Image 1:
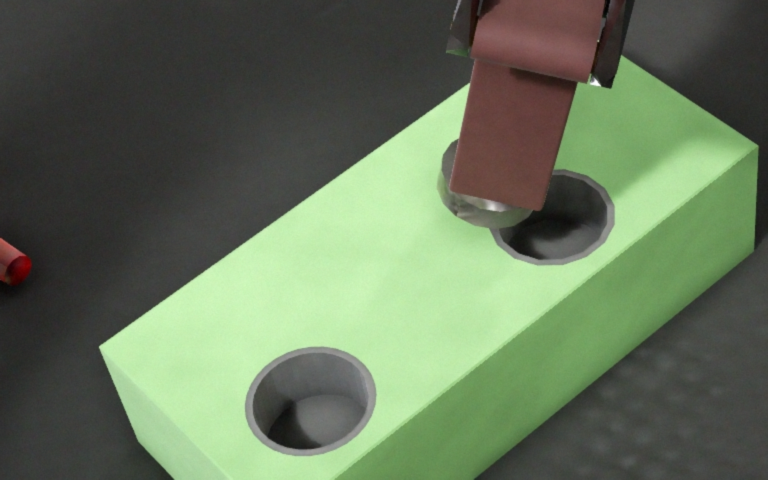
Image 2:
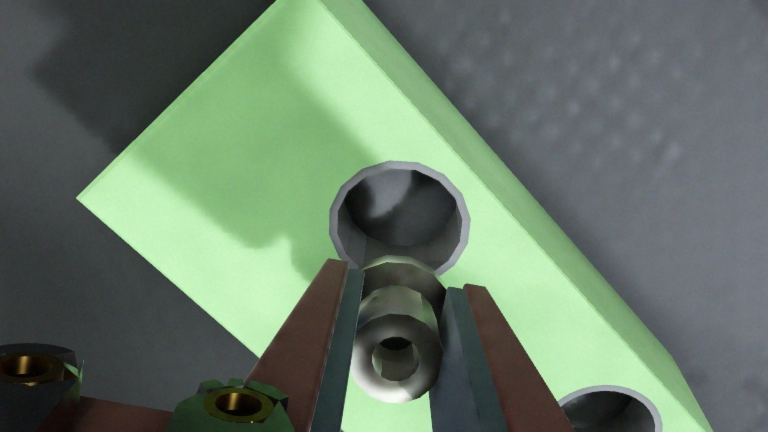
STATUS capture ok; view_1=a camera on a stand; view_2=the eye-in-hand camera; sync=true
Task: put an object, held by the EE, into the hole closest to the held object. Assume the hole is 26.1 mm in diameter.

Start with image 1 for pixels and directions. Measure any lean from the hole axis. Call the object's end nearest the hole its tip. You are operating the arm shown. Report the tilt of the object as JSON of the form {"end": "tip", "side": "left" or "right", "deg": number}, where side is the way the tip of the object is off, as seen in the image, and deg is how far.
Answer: {"end": "tip", "side": "left", "deg": 16}
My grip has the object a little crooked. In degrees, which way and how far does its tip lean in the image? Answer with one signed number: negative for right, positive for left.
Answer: 16°
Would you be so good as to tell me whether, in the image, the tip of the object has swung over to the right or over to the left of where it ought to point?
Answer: It has swung 16° over to the left.
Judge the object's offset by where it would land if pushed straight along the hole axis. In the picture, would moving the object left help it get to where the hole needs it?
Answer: No
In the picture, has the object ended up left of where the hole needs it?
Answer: Yes
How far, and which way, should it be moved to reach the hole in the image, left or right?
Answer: 14.2 mm right
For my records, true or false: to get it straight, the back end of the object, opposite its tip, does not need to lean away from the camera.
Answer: False
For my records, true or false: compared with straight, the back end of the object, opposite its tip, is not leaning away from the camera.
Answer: True
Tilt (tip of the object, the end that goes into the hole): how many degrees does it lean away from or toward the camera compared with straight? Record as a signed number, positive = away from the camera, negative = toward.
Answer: 2°
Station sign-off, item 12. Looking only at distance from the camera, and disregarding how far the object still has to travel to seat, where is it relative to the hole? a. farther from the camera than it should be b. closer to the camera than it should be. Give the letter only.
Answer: a
